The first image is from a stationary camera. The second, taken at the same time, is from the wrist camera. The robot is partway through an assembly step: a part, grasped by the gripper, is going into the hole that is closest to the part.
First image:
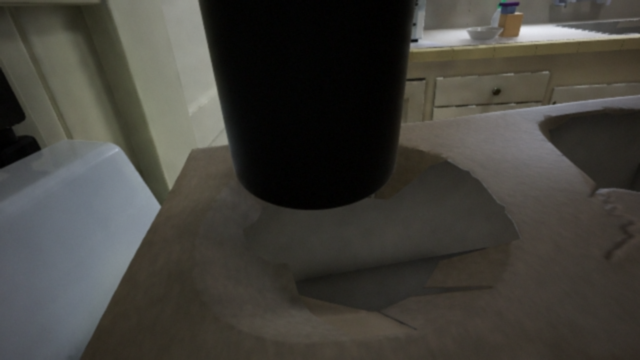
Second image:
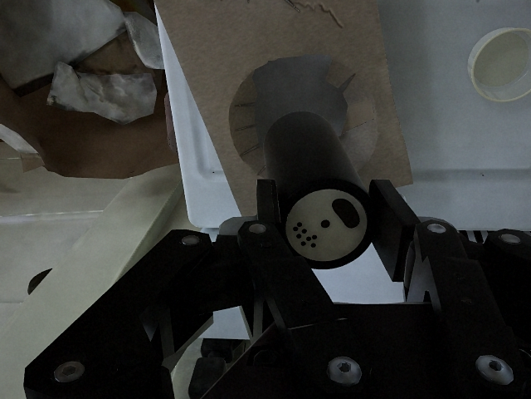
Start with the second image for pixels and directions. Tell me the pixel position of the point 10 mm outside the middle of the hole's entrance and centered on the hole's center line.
[302, 132]
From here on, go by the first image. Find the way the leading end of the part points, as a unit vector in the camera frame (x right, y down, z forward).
[0.03, 0.79, 0.61]
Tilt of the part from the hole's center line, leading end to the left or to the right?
Left
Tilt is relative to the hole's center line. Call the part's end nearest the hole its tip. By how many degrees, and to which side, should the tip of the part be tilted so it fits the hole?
3° to the right
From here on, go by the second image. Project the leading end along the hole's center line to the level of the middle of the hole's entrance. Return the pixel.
[301, 138]
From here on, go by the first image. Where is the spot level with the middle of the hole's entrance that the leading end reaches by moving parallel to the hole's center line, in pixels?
[319, 201]
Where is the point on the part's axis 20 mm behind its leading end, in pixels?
[311, 82]
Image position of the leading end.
[315, 158]
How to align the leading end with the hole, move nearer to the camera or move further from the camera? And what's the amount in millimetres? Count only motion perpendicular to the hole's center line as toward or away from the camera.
1.9 mm nearer
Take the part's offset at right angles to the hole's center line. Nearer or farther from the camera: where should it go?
nearer
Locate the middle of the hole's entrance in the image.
[345, 203]
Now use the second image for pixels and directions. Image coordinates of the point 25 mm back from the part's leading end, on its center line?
[305, 162]
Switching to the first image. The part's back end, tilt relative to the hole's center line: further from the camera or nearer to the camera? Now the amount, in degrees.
9° nearer
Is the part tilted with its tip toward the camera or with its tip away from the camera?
It's tilted 9° with its tip away from the camera.
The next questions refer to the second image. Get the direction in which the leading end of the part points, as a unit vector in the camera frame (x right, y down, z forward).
[-0.03, -0.42, 0.91]
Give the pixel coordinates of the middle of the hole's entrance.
[302, 125]
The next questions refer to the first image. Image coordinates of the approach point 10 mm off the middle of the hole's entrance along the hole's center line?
[343, 170]
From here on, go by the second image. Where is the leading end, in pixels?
[300, 147]
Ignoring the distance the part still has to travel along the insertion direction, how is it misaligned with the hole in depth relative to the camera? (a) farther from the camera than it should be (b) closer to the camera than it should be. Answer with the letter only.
a
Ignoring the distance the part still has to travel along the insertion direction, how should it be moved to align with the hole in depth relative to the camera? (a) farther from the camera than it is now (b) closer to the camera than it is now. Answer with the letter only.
b
